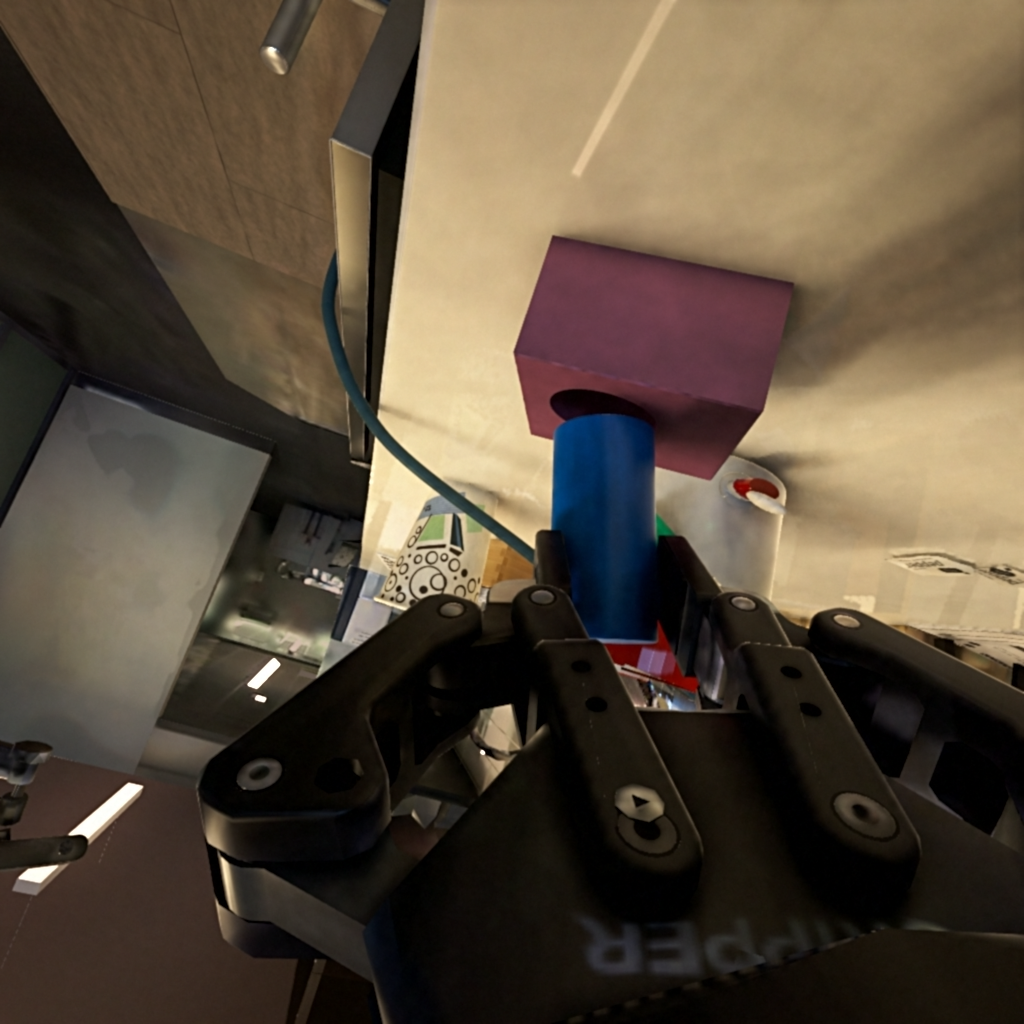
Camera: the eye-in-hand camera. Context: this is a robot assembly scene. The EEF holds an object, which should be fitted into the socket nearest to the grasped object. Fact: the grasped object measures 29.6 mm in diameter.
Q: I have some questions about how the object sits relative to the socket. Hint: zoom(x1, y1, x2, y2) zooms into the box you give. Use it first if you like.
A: zoom(390, 350, 750, 710)
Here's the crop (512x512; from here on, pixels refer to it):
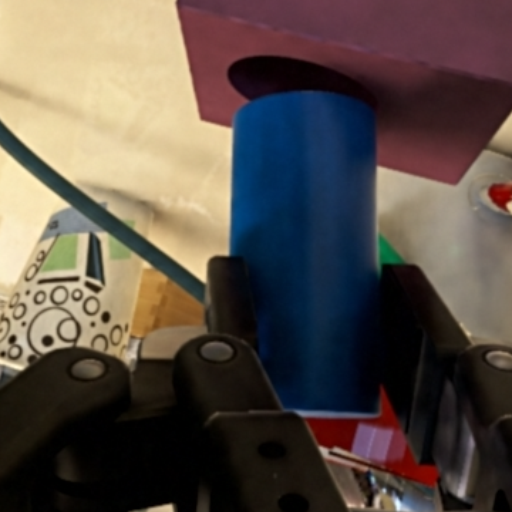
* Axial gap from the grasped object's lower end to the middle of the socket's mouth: 6.2 mm
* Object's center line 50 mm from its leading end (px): (302, 358)
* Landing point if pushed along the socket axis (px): (311, 91)
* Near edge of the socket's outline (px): (310, 61)
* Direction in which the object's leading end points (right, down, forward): [0.04, -0.97, 0.24]
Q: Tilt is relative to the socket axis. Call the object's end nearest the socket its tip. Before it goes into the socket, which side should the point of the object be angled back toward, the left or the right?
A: It should be angled back toward the right.
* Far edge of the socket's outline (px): (294, 120)
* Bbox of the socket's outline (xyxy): [226, 55, 379, 126]
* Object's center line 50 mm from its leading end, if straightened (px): (236, 347)
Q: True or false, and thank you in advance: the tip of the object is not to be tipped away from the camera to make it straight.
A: True
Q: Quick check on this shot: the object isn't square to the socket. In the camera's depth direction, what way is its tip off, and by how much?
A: Away from the camera, 2°
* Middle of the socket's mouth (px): (301, 93)
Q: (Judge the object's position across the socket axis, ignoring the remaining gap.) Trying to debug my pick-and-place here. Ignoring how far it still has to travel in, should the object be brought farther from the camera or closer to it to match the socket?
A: Farther
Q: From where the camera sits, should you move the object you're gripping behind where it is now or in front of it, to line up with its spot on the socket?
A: Behind
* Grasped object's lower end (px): (303, 118)
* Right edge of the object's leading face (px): (374, 120)
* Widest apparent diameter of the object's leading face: 143 px
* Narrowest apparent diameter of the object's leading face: 53 px
